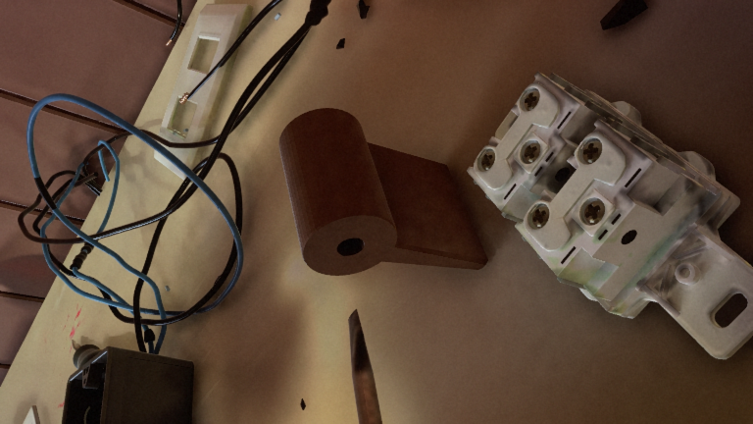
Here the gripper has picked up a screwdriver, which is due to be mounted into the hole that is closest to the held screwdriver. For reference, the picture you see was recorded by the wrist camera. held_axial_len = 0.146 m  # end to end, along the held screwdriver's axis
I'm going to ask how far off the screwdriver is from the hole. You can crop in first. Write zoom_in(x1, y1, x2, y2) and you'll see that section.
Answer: zoom_in(210, 134, 500, 424)
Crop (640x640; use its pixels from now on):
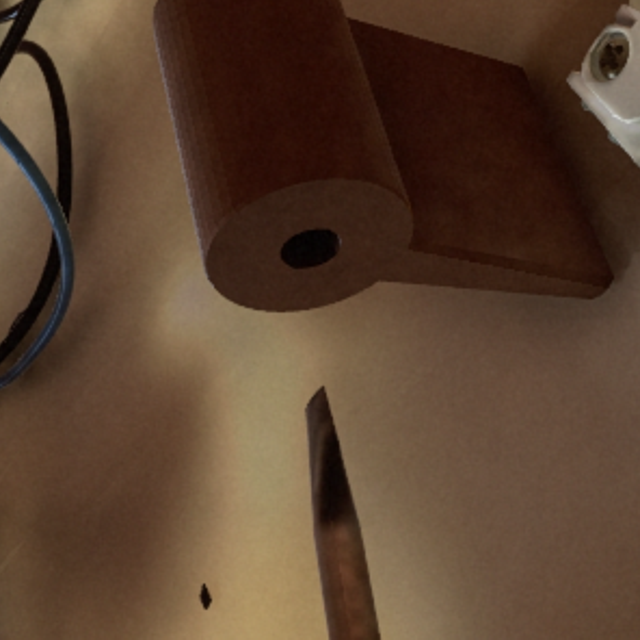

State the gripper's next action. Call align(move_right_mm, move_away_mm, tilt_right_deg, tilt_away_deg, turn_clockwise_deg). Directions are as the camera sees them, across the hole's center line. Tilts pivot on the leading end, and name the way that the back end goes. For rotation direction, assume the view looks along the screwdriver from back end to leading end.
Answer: align(4.0, 6.1, 3, 15, 0)

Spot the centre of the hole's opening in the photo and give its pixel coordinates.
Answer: (310, 248)

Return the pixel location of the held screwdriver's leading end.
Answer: (314, 397)

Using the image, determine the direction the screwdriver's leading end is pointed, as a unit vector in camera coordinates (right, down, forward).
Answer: [-0.15, -0.57, 0.81]

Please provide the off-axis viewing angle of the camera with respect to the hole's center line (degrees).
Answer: 54°

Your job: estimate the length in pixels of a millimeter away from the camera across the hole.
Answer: 4.7

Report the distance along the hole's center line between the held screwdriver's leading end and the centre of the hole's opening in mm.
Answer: 24 mm

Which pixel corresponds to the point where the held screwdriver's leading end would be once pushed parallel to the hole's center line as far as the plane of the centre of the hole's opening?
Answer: (271, 229)

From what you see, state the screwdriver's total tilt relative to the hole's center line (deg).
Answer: 16°
